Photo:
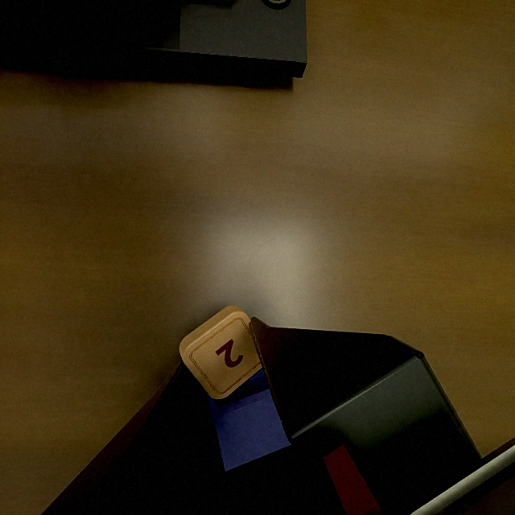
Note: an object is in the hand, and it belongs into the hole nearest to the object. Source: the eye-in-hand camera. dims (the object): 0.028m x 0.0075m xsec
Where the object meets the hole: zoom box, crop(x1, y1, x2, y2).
crop(180, 250, 370, 440)
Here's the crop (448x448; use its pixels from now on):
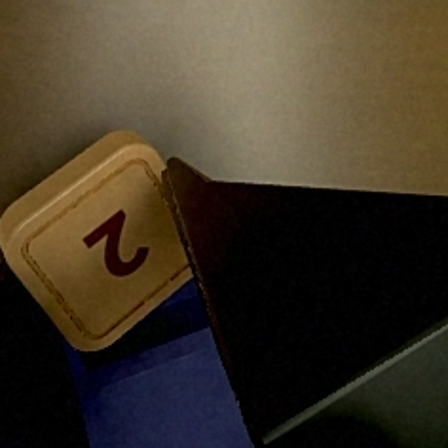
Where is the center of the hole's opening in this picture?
(151, 329)
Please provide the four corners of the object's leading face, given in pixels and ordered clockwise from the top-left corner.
(83, 332), (195, 240), (214, 260), (96, 359)
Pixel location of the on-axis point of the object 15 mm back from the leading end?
(105, 235)
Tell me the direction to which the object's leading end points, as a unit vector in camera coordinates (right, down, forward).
[0.45, 0.82, 0.35]
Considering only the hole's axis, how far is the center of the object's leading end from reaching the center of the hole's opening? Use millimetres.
14 mm
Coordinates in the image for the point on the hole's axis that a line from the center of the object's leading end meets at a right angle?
(131, 270)
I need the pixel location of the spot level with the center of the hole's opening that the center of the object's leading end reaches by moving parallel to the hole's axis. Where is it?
(168, 358)
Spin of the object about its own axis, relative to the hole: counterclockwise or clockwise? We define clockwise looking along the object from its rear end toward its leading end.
Counterclockwise
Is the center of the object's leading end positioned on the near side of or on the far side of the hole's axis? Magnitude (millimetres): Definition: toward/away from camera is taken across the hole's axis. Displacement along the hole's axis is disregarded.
8 mm to the near side
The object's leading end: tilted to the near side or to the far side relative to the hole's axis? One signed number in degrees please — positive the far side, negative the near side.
1
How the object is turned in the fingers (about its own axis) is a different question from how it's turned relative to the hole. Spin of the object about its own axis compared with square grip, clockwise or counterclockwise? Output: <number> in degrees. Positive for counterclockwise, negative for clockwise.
13
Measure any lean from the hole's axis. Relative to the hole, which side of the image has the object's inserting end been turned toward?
Right
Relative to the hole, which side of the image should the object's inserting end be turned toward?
Left
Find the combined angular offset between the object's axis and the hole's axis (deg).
14
